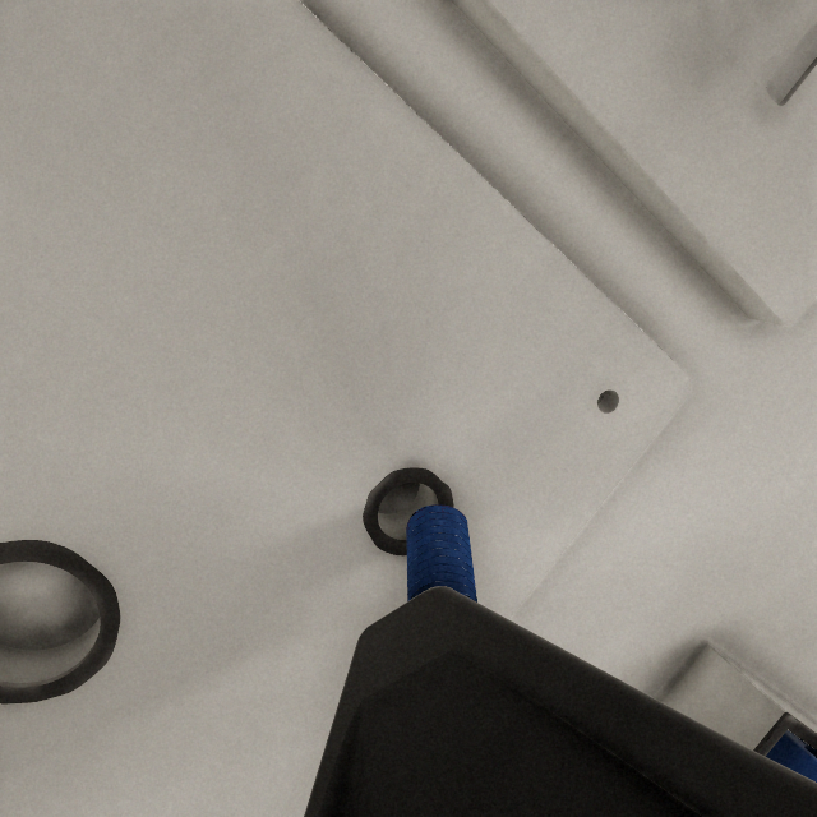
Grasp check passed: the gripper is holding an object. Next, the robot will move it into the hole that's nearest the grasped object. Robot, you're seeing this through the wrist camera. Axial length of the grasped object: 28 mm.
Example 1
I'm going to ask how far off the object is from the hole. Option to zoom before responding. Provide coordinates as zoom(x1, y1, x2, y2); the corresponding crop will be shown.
zoom(310, 440, 490, 620)
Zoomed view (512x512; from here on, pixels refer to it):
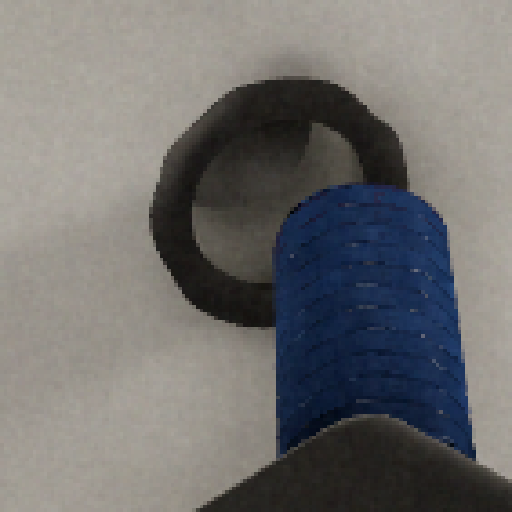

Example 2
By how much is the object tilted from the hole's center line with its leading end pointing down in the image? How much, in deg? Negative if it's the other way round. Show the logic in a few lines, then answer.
Leading end at x=360, y=242
10 mm back along its center line: x=371, y=398
If it were straight, that would be at x=434, y=341
The difference has a component of 57.8 px down in the image
At about 21.46 px/mm, that's 57.8 / 21.46 = 2.7 mm
Its rear end leans asin(2.7 / 10) = 16° that way, so its leading end points up in the image
So: -16

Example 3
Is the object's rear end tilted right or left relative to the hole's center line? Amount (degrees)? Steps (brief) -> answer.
Leading end at x=360, y=242
10 mm back along its center line: x=371, y=398
If it were straight, that would be at x=434, y=341
The difference has a component of 56.8 px left
At about 22.76 px/mm, that's 56.8 / 22.76 = 2.5 mm
Its rear end leans asin(2.5 / 10) = 14° that way, so its leading end points right
So: Left, 14°

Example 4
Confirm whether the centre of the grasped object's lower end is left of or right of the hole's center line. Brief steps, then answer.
Leading end at x=360, y=242, hole at x=282, y=206
Gap along the axis ≈ 3.7 mm
Pushed straight in, it lands at x=336, y=210
Its miss has a component of 54.4 px right
Scale that way ≈ 20.21 px/mm
Offset = 54.4 / 20.21 = 2.7 mm
So: Right
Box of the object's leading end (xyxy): [273, 173, 447, 308]
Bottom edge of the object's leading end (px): x=358, y=309
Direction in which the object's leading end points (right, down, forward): [-0.01, -0.52, 0.85]
